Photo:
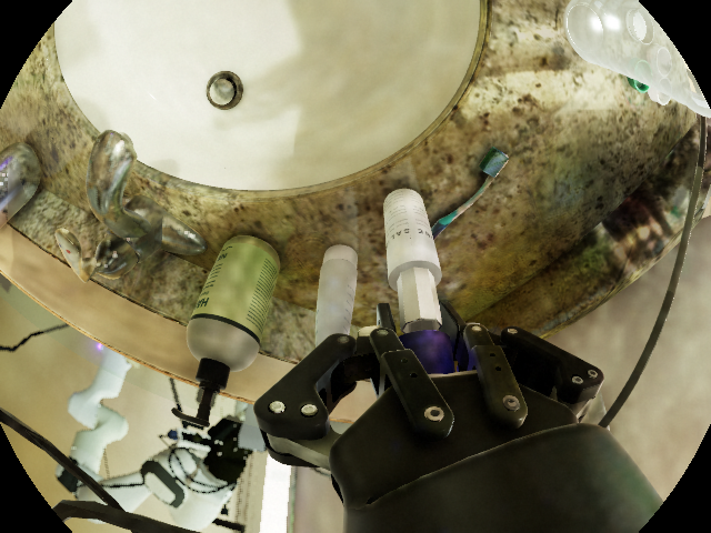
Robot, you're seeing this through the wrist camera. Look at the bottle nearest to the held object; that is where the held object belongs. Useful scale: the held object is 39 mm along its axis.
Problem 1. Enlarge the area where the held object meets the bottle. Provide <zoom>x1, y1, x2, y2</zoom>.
<zoom>340, 290, 460, 410</zoom>
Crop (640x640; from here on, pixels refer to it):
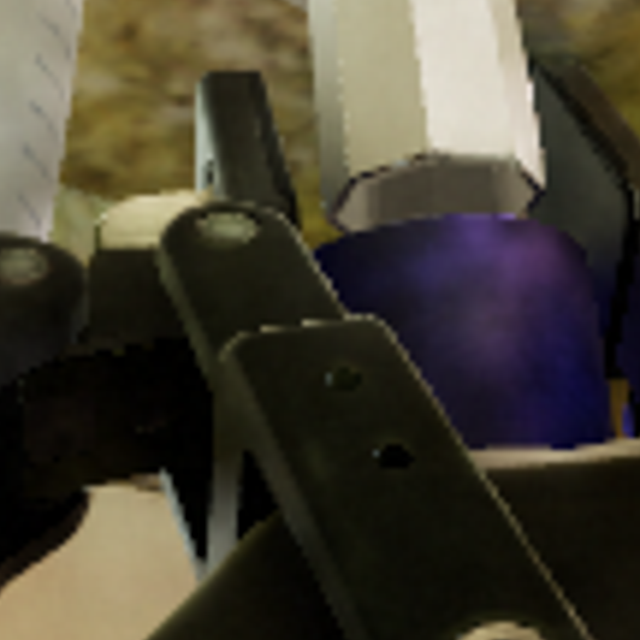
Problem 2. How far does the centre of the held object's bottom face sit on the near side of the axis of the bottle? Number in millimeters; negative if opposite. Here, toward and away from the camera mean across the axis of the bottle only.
-6.5
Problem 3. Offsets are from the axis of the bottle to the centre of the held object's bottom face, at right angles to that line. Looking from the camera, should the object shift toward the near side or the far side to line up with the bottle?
Near side
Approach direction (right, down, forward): [0.03, -0.74, 0.67]
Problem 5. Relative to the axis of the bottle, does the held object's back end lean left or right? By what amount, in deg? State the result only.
1° right
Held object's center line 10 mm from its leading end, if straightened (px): [434, 376]
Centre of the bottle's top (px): [436, 206]
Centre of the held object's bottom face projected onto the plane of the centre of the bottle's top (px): [421, 236]
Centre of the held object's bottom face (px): [426, 291]
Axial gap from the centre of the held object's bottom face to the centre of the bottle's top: 6.6 mm
